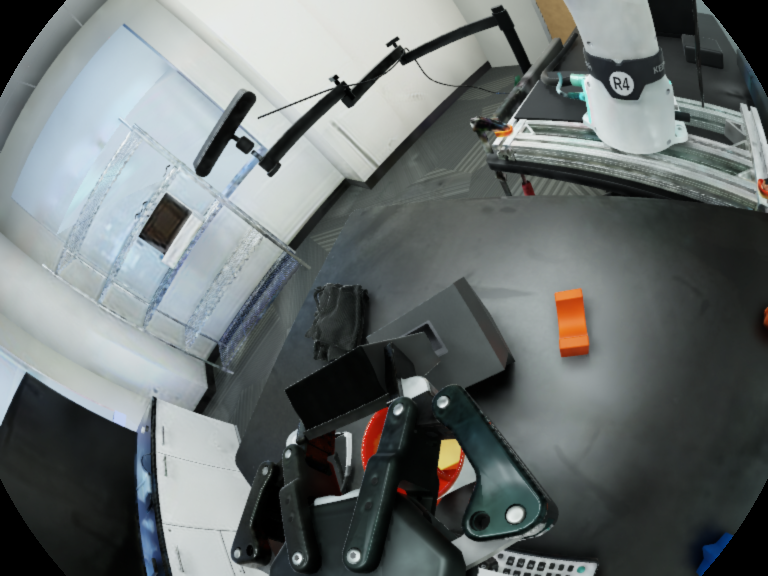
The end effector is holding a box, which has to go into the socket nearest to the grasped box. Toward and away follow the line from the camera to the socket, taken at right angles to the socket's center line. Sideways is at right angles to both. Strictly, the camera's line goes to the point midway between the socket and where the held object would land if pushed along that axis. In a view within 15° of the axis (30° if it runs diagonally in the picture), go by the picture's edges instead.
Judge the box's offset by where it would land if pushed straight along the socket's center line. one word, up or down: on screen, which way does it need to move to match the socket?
up

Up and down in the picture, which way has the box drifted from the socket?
Down

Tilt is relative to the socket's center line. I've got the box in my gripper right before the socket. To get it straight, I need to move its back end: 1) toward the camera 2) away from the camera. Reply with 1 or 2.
2

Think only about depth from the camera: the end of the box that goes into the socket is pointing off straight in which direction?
Away from the camera

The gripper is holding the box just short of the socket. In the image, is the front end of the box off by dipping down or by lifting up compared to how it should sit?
down

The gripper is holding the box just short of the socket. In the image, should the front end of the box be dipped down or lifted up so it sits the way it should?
up
